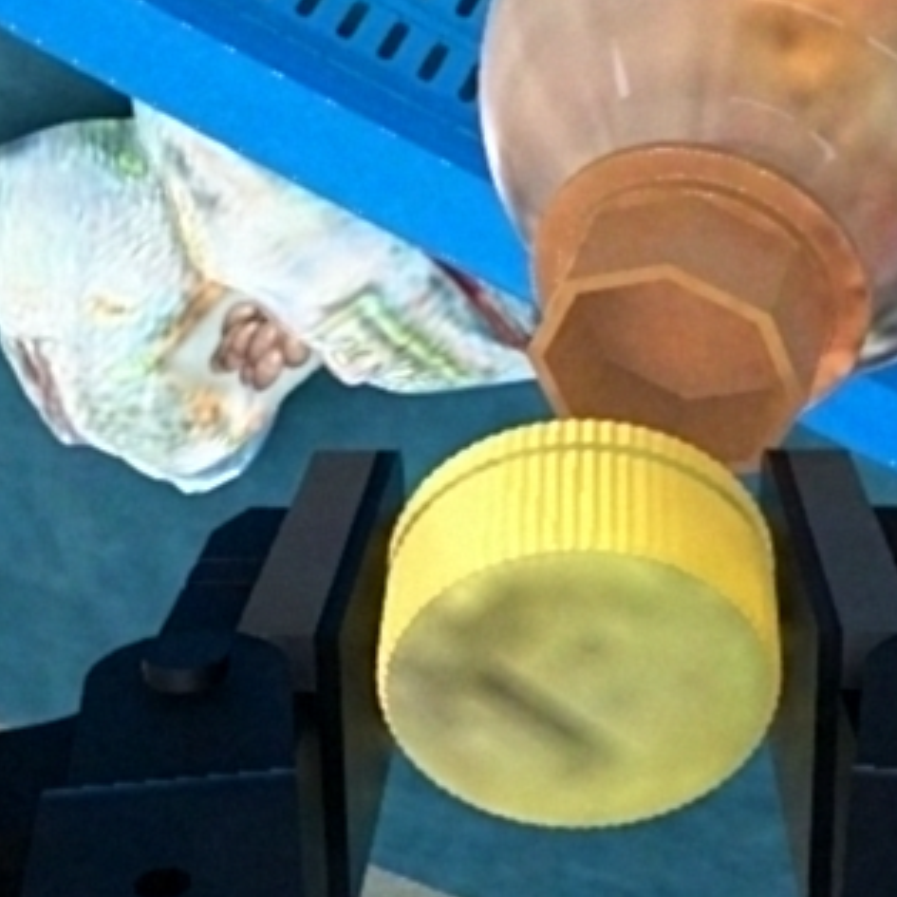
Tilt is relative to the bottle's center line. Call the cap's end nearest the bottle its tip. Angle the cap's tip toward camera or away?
toward

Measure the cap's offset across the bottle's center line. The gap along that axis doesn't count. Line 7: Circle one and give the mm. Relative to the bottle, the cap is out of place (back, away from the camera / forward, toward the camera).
Back, away from the camera, 1.9 mm

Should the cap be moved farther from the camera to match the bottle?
No

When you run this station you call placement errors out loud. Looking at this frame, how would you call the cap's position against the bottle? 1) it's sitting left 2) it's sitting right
1

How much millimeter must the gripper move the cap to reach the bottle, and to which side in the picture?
0.7 mm to the right

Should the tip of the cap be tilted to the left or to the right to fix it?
The tip should be tilted to the right.
